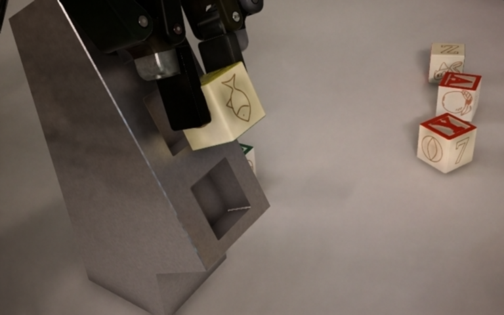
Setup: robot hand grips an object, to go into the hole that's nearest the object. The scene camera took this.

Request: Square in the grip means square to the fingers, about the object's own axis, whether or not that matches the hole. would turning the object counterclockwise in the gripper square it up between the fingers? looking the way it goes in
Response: no

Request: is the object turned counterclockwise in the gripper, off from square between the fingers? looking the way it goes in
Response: yes

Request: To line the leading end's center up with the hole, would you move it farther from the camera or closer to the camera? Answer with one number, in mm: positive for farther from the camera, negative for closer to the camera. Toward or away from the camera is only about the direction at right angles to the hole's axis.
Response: -11

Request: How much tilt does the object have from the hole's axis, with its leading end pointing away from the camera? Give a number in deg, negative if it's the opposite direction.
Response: 0.8

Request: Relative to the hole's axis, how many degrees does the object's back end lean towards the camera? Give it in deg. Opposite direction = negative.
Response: 0.8

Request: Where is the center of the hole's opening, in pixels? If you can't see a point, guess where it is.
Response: (178, 113)

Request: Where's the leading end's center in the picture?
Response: (197, 112)

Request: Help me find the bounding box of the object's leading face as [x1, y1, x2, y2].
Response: [165, 75, 226, 151]

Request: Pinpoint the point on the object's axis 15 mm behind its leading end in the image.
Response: (217, 106)

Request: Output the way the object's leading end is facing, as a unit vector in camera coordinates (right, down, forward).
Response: [-0.72, 0.14, 0.68]

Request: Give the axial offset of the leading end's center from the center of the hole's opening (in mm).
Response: 2

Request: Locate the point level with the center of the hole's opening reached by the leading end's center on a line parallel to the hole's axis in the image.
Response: (194, 113)

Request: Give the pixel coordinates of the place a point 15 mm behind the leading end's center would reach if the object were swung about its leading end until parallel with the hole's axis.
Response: (217, 106)
